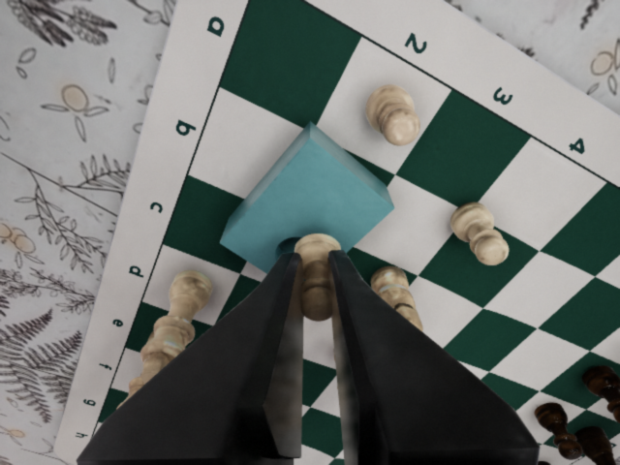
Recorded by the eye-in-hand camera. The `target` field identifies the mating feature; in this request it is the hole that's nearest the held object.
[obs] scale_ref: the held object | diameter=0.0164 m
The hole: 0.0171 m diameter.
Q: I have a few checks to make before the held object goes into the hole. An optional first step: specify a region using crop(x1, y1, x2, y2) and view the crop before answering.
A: crop(250, 140, 450, 340)
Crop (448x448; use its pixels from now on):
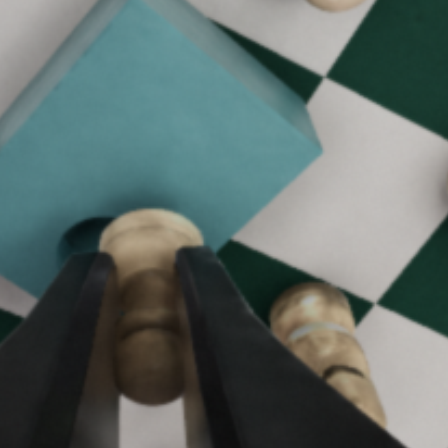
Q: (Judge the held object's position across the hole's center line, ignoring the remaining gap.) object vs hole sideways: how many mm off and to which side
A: 8 mm, right
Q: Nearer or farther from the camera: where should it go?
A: farther
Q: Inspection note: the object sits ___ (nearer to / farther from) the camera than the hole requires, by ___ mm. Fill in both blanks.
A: Nearer to, 10 mm
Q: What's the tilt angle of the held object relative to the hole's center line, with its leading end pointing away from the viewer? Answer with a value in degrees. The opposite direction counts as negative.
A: -10
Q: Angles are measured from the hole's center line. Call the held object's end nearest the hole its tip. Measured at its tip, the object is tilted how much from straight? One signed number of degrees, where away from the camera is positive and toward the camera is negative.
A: -10°
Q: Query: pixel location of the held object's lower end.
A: [151, 246]
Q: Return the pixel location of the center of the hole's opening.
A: [104, 258]
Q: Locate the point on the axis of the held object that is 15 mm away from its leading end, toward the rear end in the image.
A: [152, 319]
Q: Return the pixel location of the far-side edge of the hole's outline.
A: [104, 298]
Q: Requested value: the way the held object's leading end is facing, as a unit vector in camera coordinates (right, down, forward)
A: [0.01, -0.66, 0.75]
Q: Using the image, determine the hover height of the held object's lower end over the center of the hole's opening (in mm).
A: 11 mm
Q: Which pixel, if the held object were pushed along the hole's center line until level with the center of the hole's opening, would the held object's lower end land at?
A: [150, 211]
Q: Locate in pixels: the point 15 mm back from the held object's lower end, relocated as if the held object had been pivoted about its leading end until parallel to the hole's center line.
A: [152, 306]
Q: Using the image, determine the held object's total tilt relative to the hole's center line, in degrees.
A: 10°
